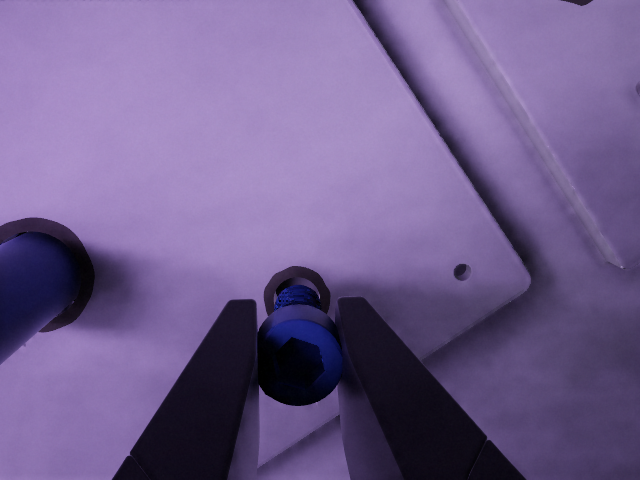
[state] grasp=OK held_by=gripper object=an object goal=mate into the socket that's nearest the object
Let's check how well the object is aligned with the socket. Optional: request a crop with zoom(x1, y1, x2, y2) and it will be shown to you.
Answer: zoom(230, 230, 370, 370)
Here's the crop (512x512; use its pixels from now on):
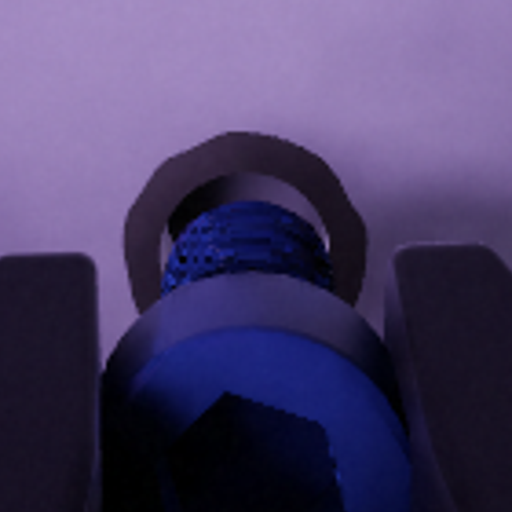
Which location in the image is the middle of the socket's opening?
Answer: (244,254)
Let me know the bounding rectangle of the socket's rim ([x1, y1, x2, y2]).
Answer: [160, 172, 329, 336]
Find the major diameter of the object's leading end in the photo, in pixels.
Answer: 170
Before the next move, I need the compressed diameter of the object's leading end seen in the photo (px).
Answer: 164
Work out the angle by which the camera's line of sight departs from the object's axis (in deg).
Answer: 15
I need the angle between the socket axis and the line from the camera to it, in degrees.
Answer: 15
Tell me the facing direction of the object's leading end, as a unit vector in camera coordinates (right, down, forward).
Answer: [-0.03, -0.17, 0.98]
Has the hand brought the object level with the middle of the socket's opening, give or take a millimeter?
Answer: no
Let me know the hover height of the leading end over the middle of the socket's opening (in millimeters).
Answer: 10
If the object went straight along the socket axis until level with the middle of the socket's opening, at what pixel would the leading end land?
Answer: (248,224)
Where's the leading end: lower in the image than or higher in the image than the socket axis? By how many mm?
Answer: 2 mm higher
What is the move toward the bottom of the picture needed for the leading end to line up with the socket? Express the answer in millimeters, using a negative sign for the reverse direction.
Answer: +2
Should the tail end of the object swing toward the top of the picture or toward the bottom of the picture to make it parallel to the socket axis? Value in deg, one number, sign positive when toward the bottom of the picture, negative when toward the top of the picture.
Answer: +1
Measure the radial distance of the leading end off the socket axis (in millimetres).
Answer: 2
